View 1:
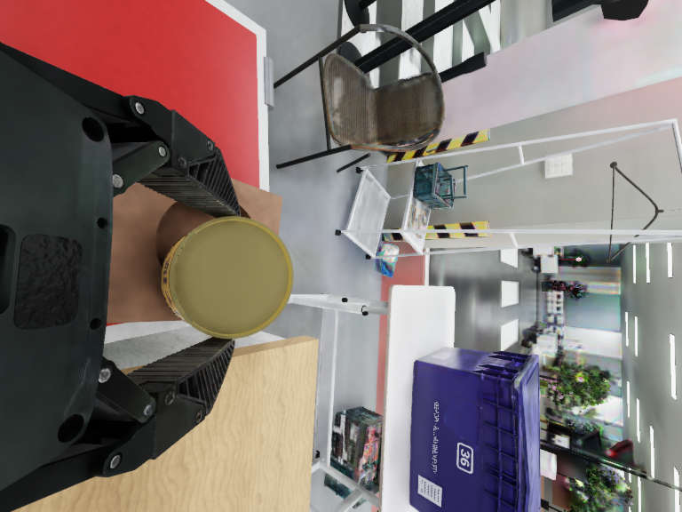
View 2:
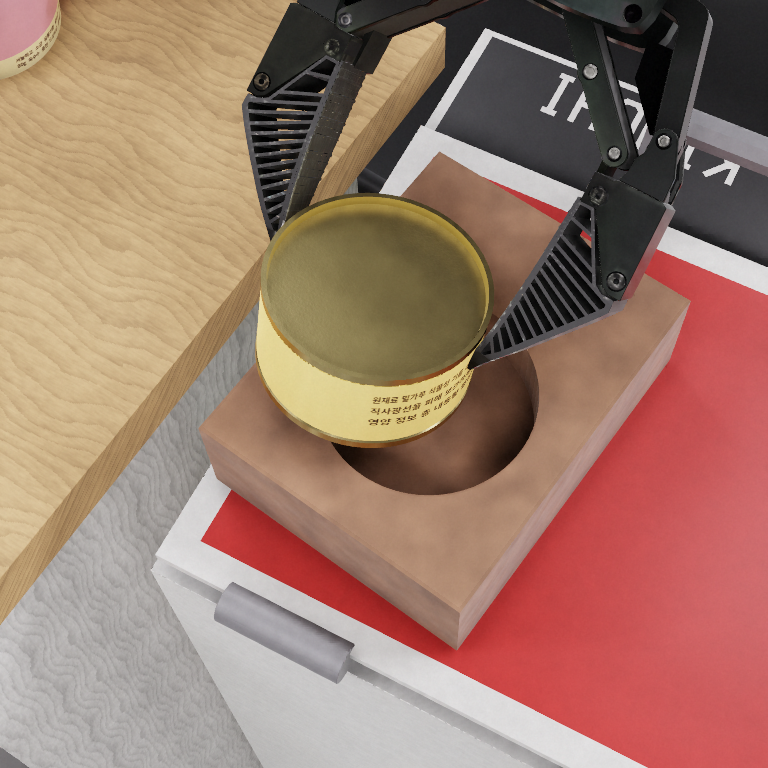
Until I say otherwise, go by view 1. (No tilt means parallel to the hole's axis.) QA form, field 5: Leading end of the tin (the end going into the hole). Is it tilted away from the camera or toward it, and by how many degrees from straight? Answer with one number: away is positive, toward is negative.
11°
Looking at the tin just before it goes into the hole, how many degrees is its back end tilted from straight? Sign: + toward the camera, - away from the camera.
+11°
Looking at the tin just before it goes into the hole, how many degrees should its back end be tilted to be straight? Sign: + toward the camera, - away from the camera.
-11°
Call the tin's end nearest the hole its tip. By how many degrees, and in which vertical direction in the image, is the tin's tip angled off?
3° down
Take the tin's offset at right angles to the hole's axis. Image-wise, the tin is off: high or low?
Low
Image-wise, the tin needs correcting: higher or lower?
Higher
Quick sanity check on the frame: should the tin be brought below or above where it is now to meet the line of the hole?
Above
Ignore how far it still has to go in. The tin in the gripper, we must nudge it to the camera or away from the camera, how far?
To the camera, 1.7 mm.
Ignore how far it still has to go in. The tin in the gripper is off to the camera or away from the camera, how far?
Away from the camera, 1.7 mm.
